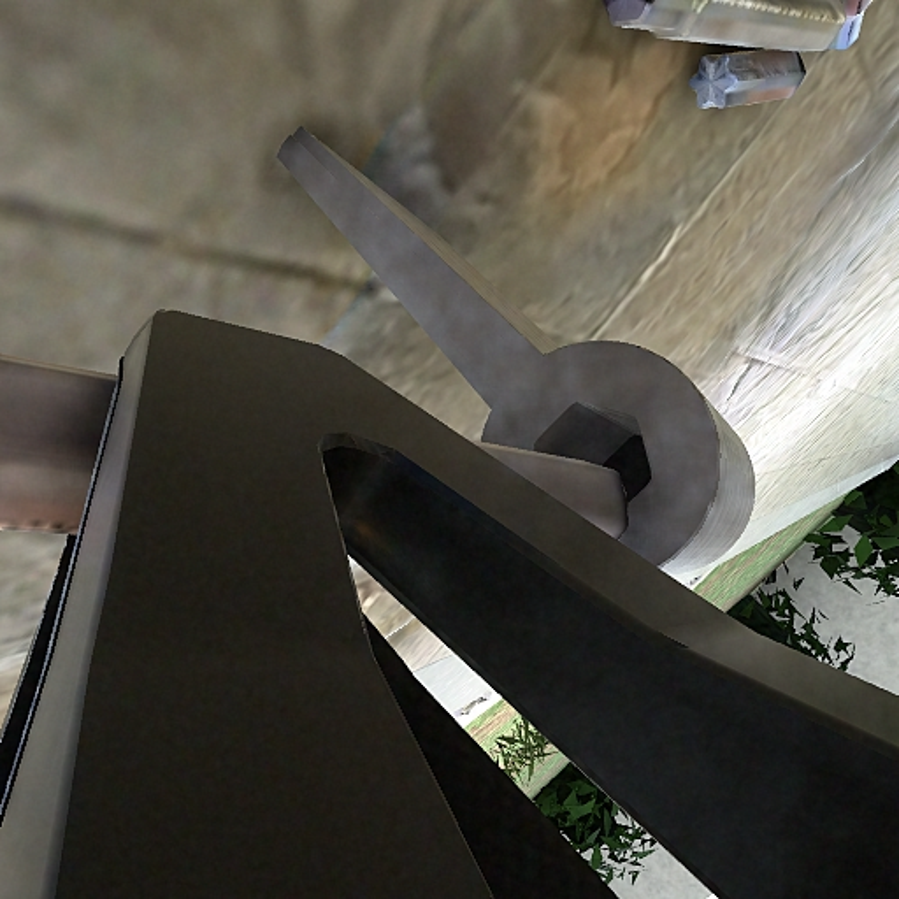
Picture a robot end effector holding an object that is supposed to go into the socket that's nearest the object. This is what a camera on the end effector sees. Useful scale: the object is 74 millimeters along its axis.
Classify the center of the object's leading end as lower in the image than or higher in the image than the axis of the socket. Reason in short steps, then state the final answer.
Leading end at [591, 511], socket at [590, 461]
Gap along the axis ≈ 3.8 mm
Pushed straight in, it lands at [600, 512]
Its miss has a component of 51.8 px down in the image
Scale that way ≈ 9.17 px/mm
Offset = 51.8 / 9.17 = 5.6 mm
So: Lower
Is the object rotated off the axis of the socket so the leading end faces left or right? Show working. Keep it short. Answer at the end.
Leading end at [591, 511]
50 mm back along its center line: [116, 454]
If it were straight, that would be at [339, 474]
The difference has a component of 266.2 px left
At about 13.84 px/mm, that's 266.2 / 13.84 = 19.2 mm
Its back end leans asin(19.2 / 50) = 23° that way, so its leading end points right
So: Right
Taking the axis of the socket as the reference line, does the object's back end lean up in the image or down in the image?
Up
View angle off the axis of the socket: 16°
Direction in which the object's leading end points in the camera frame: [0.73, 0.12, 0.67]
